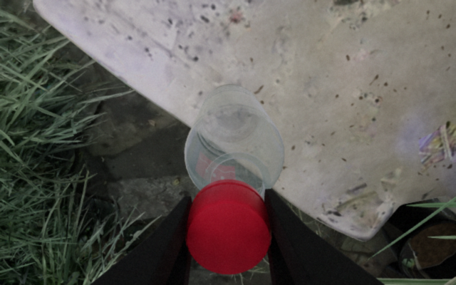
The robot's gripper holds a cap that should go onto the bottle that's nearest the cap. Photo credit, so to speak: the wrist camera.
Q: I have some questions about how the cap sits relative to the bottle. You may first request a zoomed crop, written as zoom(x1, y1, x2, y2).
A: zoom(190, 140, 310, 260)
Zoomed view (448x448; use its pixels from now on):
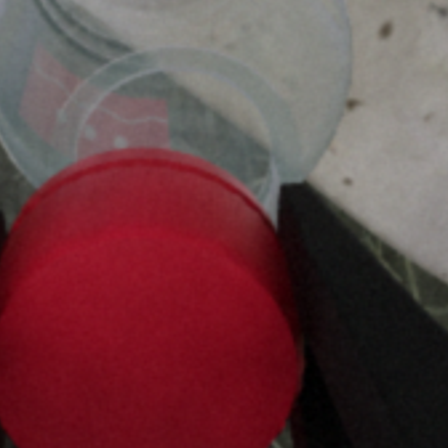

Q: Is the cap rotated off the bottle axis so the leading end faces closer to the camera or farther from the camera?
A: Farther

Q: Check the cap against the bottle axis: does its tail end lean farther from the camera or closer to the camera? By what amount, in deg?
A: 2° closer

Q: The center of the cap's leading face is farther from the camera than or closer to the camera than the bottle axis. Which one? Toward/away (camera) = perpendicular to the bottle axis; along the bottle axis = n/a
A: Farther

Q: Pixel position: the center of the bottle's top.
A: (180, 231)

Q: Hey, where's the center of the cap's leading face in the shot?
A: (143, 276)

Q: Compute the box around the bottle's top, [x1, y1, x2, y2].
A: [72, 132, 290, 322]

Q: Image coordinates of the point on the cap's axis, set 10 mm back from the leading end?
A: (142, 328)

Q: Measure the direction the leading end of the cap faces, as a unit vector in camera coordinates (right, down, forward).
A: [0.01, -0.28, 0.96]

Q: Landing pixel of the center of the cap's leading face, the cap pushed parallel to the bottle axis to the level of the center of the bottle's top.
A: (142, 259)
